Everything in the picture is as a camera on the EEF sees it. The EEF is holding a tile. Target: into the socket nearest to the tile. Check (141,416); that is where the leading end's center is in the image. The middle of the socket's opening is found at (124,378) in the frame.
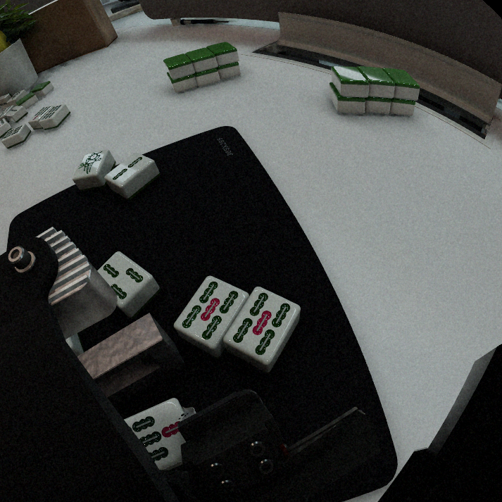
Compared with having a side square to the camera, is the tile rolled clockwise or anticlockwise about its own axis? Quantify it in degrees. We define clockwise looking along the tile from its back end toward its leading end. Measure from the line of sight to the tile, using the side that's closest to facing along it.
4 degrees anticlockwise
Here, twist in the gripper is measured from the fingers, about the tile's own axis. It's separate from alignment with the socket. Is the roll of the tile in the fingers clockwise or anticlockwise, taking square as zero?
clockwise
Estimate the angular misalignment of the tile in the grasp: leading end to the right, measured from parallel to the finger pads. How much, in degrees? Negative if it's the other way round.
0
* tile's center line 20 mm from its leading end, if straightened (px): (155,448)
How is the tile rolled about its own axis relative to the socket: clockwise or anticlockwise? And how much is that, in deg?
13 degrees clockwise
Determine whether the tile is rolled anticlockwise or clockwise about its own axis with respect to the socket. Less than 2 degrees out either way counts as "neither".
clockwise
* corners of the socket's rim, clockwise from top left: (84,391), (149,354), (162,366), (103,399)
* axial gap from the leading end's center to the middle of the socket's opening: 28.5 mm
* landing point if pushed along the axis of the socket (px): (123,374)
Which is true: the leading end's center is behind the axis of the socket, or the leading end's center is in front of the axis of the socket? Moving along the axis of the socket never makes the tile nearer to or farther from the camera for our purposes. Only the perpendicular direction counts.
in front
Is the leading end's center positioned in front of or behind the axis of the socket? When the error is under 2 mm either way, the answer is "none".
in front
